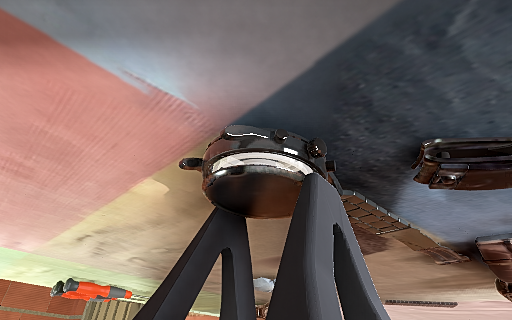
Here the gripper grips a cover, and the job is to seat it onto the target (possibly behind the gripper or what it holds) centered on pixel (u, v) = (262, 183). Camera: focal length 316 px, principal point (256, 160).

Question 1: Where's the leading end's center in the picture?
(260, 192)
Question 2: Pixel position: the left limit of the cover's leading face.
(202, 187)
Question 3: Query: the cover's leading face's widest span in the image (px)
117 px
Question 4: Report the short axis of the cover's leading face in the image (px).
52 px
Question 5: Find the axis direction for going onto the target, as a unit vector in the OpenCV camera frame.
[0.09, -0.85, 0.52]
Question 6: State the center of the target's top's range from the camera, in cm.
11.2 cm
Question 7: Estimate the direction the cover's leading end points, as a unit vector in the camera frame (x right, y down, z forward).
[0.08, -0.85, 0.52]
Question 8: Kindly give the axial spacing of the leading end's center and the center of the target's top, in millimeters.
5 mm
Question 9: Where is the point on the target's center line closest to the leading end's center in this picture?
(260, 197)
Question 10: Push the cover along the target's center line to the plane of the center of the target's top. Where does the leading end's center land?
(262, 178)
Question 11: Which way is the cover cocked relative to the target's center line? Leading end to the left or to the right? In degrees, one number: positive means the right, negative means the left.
-1
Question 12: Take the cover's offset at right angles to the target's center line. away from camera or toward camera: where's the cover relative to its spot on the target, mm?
toward camera, 4 mm
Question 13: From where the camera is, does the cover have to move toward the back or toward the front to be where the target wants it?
back
